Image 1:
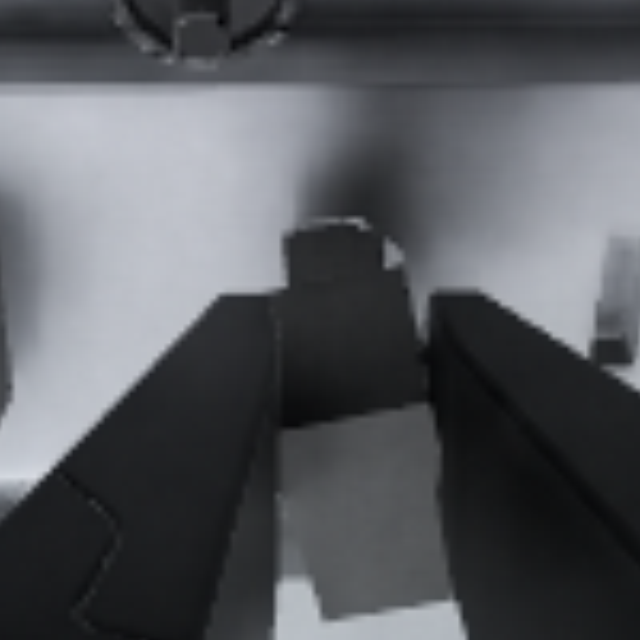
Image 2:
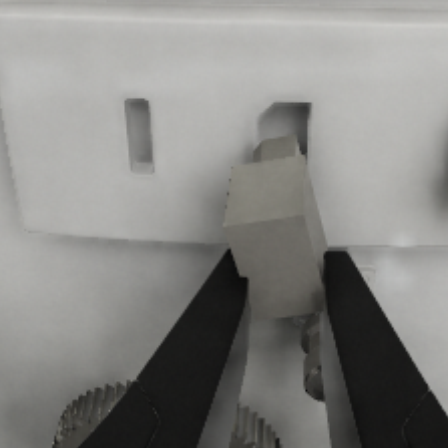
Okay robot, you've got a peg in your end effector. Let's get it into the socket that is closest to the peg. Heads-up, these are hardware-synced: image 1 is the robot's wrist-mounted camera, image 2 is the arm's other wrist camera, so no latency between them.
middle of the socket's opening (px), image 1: (345, 297)
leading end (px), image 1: (345, 295)
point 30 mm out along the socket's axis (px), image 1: (370, 561)
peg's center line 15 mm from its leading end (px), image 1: (360, 414)
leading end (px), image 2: (283, 175)
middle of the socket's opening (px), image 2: (282, 146)
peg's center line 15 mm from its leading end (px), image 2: (280, 227)
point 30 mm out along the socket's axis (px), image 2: (279, 250)
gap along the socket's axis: 3.9 mm
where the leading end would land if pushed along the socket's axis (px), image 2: (283, 163)
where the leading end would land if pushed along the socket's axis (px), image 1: (343, 267)
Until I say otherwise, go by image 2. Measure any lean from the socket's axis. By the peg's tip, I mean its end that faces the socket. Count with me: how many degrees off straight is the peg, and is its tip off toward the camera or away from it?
2 degrees, toward the camera.
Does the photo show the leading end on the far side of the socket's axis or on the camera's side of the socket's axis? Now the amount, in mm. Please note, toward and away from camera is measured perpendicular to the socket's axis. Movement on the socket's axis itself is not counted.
far side, 3.7 mm
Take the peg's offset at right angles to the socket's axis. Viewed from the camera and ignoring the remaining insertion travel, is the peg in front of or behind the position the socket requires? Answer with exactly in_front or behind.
behind
